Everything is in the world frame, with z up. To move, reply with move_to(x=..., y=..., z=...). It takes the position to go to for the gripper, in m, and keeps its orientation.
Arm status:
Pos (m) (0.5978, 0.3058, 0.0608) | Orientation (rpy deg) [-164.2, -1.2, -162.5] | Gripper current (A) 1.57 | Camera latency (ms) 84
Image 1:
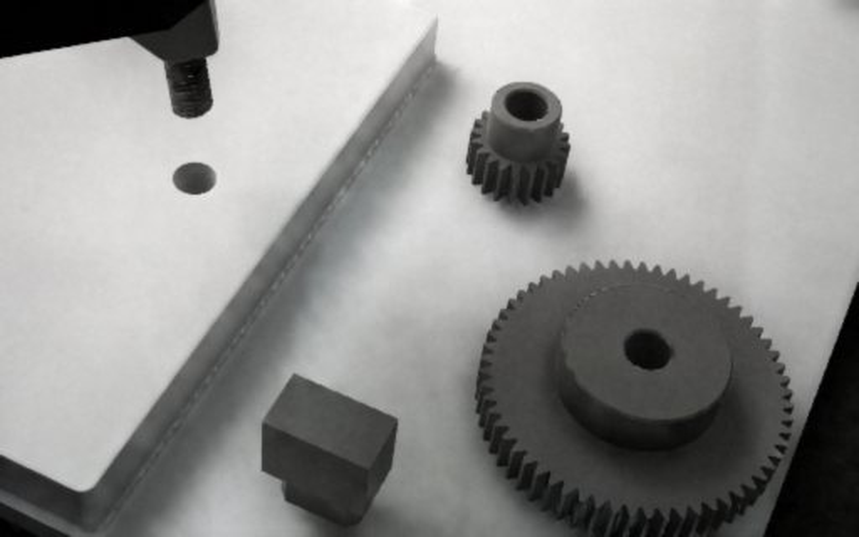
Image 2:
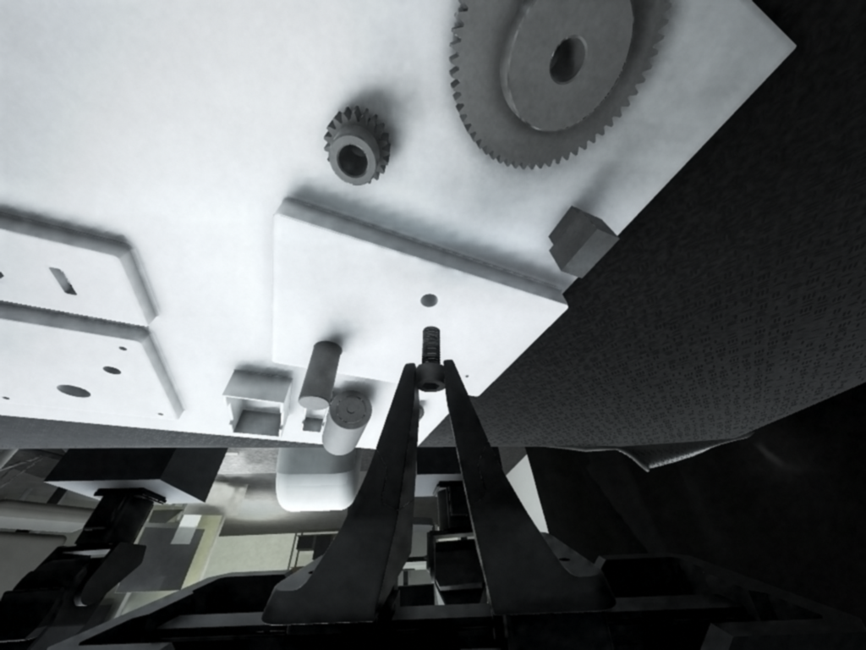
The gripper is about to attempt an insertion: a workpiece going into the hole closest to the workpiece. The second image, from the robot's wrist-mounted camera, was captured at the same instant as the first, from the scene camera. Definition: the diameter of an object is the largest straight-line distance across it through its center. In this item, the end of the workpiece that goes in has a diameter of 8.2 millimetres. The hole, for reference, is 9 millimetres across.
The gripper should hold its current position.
move_to(x=0.5978, y=0.3058, z=0.0608)

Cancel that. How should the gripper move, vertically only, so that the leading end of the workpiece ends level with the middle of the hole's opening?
move_to(x=0.5978, y=0.3058, z=0.0398)
